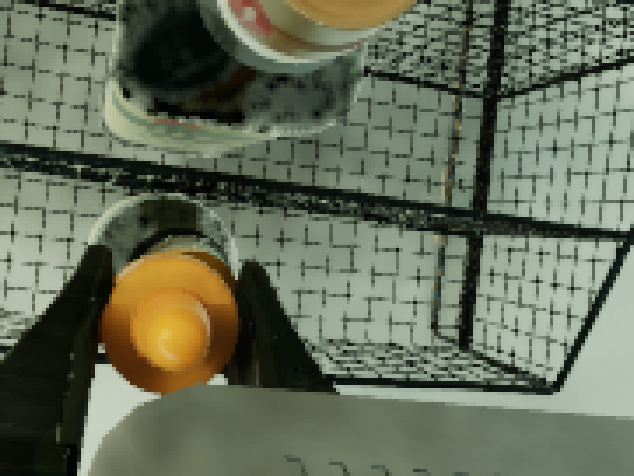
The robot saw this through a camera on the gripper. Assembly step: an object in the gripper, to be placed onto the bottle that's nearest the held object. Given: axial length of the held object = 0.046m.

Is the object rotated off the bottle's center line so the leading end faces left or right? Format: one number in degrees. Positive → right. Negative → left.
3
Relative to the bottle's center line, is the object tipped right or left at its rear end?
Left
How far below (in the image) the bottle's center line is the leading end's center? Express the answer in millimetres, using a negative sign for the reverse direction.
1
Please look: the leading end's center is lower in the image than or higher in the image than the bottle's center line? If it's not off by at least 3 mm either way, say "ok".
ok
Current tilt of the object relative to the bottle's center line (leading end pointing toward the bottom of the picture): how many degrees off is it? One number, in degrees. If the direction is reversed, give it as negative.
4
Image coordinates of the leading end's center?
(166, 318)
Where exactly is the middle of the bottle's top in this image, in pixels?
(192, 296)
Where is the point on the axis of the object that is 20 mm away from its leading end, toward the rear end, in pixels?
(172, 327)
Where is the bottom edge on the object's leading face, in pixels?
(167, 384)
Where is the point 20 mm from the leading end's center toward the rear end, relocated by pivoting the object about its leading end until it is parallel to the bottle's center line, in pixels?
(177, 334)
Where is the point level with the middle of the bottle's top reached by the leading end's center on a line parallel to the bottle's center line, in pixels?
(156, 302)
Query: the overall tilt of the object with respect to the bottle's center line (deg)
5
